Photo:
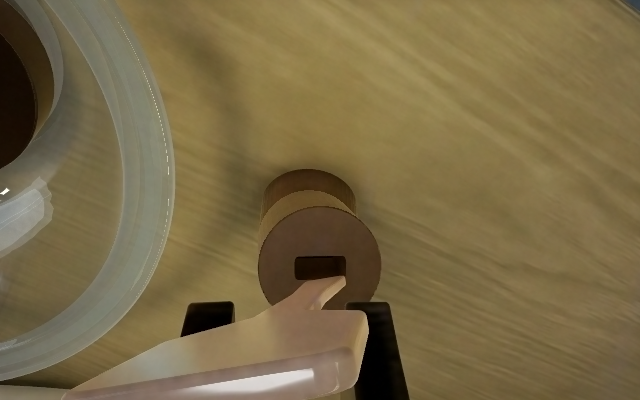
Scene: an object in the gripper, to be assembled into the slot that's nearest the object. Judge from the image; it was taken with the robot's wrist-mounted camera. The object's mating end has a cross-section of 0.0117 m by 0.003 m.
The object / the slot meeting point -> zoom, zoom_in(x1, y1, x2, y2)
zoom_in(260, 220, 380, 340)
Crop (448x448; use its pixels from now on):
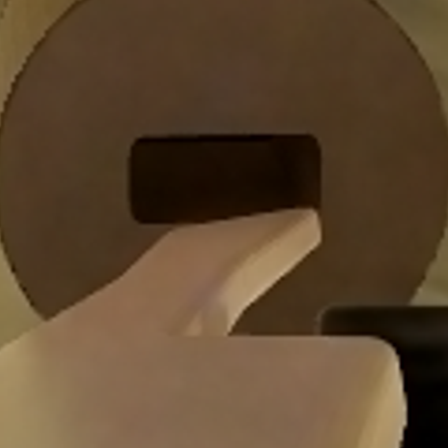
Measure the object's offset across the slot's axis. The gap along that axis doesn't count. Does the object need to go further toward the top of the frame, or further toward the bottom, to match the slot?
Further toward the top
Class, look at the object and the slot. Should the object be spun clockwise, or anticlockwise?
clockwise
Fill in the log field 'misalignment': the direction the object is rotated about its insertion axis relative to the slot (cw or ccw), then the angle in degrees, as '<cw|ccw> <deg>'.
ccw 9.5
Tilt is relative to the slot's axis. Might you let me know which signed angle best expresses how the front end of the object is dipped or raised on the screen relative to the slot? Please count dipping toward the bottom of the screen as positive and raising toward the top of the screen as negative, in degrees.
+10.8°
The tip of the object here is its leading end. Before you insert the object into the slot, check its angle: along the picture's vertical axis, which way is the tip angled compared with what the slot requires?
Down
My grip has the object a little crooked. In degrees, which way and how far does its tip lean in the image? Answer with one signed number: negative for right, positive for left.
-9.1°
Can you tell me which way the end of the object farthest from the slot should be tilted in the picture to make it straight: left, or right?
Right
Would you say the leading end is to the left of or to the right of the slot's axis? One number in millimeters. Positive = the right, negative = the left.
0.0
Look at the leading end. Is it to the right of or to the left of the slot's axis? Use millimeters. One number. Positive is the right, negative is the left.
0.0
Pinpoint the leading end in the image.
[245, 236]
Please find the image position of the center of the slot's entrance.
[225, 178]
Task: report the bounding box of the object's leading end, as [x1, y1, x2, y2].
[173, 205, 318, 267]
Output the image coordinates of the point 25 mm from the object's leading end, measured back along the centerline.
[222, 256]
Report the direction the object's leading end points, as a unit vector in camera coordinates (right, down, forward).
[0.07, 0.07, 1.00]
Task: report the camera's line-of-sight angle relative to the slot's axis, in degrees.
13.7
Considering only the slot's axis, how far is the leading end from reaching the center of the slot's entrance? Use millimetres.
Can't tell exactly from nearly end-on: roughly 13 to 36 mm. A side view would settle it.
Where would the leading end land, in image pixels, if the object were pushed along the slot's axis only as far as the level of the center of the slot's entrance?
[225, 187]
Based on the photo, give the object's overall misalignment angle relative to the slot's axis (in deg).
14.2
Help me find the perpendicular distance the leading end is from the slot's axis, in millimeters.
0.7
